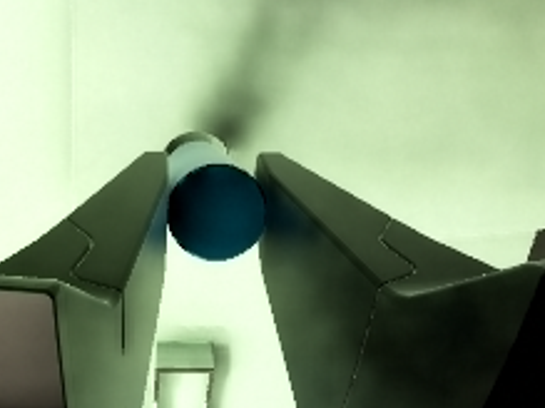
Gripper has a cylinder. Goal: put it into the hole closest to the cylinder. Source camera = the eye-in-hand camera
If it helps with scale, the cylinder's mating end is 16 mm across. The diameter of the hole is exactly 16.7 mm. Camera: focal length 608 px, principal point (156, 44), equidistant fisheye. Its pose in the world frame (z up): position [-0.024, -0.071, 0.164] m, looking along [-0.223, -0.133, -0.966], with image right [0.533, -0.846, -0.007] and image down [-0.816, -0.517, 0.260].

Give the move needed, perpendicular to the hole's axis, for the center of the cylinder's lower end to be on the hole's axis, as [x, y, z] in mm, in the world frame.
[-1.0, -0.4, 0.0]
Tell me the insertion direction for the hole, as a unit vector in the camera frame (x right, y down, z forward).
[0.01, -0.26, 0.97]
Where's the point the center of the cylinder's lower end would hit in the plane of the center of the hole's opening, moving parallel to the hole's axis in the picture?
(196, 158)
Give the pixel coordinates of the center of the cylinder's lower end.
(197, 174)
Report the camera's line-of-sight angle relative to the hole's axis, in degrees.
26°
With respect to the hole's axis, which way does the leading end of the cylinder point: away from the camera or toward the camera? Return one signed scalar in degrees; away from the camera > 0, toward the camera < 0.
20
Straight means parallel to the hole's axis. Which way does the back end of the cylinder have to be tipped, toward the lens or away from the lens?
Away from the lens
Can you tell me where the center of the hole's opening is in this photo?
(195, 162)
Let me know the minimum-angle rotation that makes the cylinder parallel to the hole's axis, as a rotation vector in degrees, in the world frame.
[11, -17, 0]
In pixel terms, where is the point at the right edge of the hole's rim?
(228, 158)
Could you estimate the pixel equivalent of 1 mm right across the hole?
4.0
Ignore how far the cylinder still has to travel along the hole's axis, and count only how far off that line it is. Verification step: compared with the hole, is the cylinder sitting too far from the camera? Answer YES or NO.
NO
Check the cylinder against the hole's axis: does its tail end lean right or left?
Right
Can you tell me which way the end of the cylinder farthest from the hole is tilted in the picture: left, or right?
Right
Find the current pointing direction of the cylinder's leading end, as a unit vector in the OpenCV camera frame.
[0.01, 0.09, 1.00]
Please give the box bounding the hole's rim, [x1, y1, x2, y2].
[161, 131, 228, 191]
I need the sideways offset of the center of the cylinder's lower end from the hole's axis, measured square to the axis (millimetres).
1 mm
